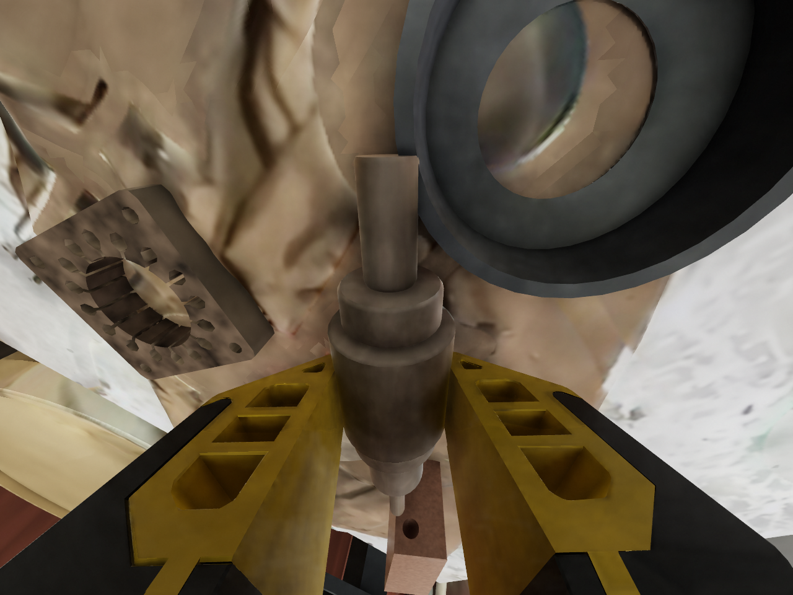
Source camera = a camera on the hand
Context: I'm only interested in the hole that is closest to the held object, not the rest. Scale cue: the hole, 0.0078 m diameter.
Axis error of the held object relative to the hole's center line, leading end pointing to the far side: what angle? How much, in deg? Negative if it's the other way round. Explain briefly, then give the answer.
Leading end at [397, 507]
50 mm back along its center line: [395, 440]
If it were straight, that would be at [411, 447]
The difference has a component of 0.7 px to the far side
At about 2.56 px/mm, that's 0.7 / 2.56 = 0.3 mm
Its back end leans asin(0.3 / 50) = 0° that way
=> 0

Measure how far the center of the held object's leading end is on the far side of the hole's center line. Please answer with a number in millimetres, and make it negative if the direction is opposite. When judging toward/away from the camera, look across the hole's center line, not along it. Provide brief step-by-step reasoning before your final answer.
Leading end at [397, 507], hole at [410, 528]
Gap along the axis ≈ 7.1 mm
Pushed straight in, it lands at [395, 514]
Its miss has a component of 6.4 px to the far side
Scale that way ≈ 2.49 px/mm
Offset = 6.4 / 2.49 = 2.6 mm
=> 2.6

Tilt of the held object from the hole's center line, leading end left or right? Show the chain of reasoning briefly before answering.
Leading end at [397, 507]
50 mm back along its center line: [395, 440]
If it were straight, that would be at [411, 447]
The difference has a component of 17.2 px left
At about 2.73 px/mm, that's 17.2 / 2.73 = 6.3 mm
Its back end leans asin(6.3 / 50) = 7° that way, so its leading end points right
=> right

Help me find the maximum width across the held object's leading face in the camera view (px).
17 px

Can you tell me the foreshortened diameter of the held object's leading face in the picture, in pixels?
15 px

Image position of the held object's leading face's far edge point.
[399, 499]

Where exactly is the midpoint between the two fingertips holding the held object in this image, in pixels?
[393, 365]

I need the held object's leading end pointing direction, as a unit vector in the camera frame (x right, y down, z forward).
[0.02, 0.87, 0.49]

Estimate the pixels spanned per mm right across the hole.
2.3

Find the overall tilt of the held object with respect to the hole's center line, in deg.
7 degrees
